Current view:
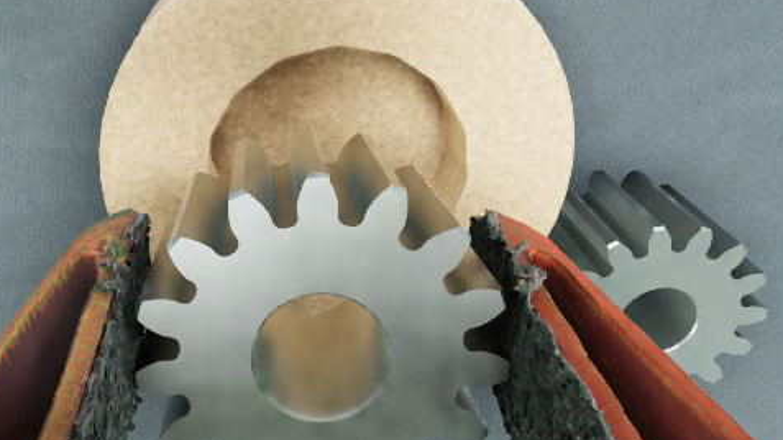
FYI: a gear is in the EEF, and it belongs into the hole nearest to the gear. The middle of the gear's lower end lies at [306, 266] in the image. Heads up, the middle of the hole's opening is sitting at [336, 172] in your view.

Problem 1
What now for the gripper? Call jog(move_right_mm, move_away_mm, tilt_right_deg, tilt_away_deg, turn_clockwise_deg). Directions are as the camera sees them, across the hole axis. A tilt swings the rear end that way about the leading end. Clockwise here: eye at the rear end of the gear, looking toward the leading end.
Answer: jog(7.8, 0.1, -1, 10, 0)
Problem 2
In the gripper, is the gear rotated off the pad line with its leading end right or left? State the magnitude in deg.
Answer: 0°
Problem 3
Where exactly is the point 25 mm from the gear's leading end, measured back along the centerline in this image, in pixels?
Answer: [321, 357]
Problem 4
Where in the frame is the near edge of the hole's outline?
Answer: [312, 49]
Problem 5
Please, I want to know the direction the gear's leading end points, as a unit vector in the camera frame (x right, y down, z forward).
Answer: [0.01, -0.19, 0.98]
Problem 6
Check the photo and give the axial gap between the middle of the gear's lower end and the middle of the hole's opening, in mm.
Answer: 27.5 mm
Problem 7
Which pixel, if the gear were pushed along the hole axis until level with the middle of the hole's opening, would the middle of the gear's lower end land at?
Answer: [294, 181]
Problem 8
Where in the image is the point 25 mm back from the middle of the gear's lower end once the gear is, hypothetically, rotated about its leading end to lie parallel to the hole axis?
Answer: [325, 390]
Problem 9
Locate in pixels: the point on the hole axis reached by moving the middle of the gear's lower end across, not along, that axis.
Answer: [360, 256]
